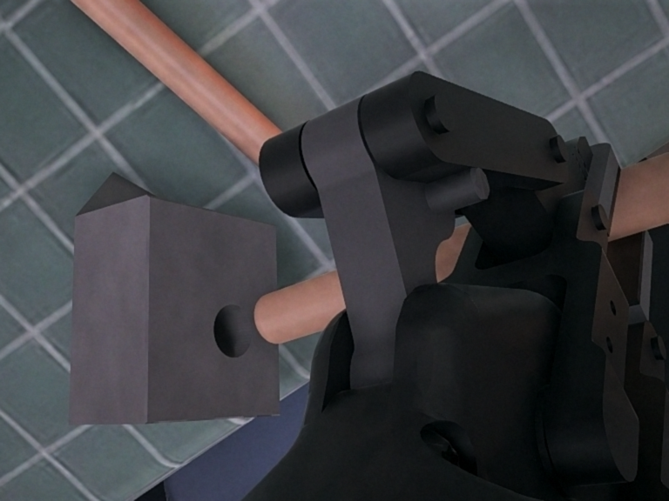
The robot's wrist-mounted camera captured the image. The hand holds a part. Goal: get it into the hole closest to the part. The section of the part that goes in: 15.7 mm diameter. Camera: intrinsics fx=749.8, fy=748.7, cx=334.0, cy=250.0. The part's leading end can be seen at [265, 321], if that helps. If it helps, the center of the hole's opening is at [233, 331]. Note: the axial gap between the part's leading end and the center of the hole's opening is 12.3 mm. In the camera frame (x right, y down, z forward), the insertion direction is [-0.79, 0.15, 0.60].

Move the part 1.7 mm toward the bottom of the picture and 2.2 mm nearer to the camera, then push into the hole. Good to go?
Not yet. Tilt the part's back end 9.3 deg toward the bottom of the picture and 7.0 deg nearer to the camera, pivoting on its leading end. Then make that move, and slide it straight in.

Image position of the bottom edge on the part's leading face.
[271, 344]

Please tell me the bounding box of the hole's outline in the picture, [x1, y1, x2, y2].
[213, 304, 251, 357]

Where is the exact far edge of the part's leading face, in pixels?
[279, 320]

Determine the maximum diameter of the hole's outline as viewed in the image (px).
53 px

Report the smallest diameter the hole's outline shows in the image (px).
38 px

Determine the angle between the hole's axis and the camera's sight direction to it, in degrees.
44.7 deg

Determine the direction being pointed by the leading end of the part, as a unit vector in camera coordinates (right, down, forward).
[-0.82, 0.31, 0.48]

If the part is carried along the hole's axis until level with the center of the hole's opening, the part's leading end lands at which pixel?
[237, 325]

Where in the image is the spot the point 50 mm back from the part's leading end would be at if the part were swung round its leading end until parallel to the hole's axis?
[401, 304]
